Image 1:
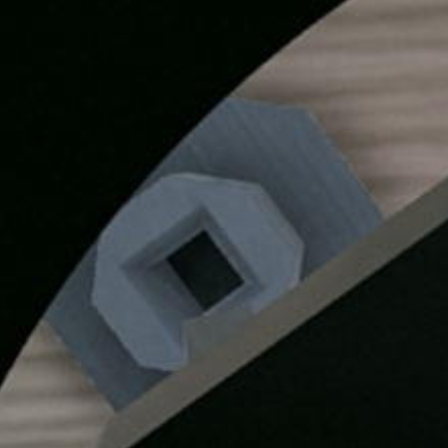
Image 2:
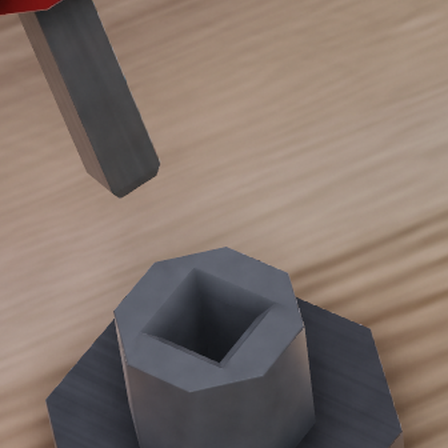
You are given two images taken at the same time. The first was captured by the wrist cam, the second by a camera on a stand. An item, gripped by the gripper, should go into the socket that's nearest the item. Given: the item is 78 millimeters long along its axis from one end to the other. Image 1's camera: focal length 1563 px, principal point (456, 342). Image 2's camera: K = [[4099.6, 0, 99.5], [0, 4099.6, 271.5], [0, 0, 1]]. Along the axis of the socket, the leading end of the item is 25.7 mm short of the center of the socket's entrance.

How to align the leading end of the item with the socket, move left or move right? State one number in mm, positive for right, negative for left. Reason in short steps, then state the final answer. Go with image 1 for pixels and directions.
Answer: Leading end at (224, 337), socket at (192, 277)
Gap along the axis ≈ 25.7 mm
Pushed straight in, it lands at (247, 313)
Its miss has a component of 53.8 px right
Scale that way ≈ 8.09 px/mm
Offset = 53.8 / 8.09 = 6.7 mm
So: -6.7

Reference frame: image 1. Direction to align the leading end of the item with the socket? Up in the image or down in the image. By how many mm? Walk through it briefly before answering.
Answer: Leading end at (224, 337), socket at (192, 277)
Gap along the axis ≈ 25.7 mm
Pushed straight in, it lands at (247, 313)
Its miss has a component of 35.6 px down in the image
Scale that way ≈ 8.02 px/mm
Offset = 35.6 / 8.02 = 4.4 mm
So: Up, 4.4 mm

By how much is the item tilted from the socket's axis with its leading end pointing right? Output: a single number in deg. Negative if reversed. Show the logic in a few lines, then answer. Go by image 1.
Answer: Leading end at (224, 337)
10 mm back along its center line: (229, 371)
If it were straight, that would be at (213, 349)
The difference has a component of 15.0 px right
At about 9.85 px/mm, that's 15.0 / 9.85 = 1.5 mm
Its tail end leans asin(1.5 / 10) = 9° that way, so its leading end points left
So: -9

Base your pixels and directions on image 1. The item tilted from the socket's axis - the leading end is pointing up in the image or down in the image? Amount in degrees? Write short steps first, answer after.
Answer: Leading end at (224, 337)
10 mm back along its center line: (229, 371)
If it were straight, that would be at (213, 349)
The difference has a component of 22.3 px down in the image
At about 9.71 px/mm, that's 22.3 / 9.71 = 2.3 mm
Its tail end leans asin(2.3 / 10) = 13° that way, so its leading end points up in the image
So: Up, 13°

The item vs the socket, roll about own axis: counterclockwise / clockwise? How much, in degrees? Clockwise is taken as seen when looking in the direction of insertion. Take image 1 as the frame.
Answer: Clockwise, 23°

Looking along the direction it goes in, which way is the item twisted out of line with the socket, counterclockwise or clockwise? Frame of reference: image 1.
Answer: It's twisted 23° clockwise out of line.
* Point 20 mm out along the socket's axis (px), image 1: (169, 292)
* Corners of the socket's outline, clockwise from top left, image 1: (124, 267), (202, 209), (261, 288), (183, 345)
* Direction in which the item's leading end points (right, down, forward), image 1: [-0.19, -0.35, 0.92]
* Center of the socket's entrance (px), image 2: (208, 317)
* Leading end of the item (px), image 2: (128, 179)
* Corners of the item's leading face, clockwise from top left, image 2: (93, 183), (138, 154), (164, 175), (119, 204)
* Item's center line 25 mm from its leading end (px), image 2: (63, 27)
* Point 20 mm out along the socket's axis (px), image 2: (193, 215)
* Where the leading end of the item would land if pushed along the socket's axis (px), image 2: (149, 310)

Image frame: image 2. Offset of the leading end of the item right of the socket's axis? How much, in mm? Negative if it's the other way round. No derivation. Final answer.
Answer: -7.5

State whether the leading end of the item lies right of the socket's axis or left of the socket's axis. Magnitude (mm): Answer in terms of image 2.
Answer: Left, 7.5 mm
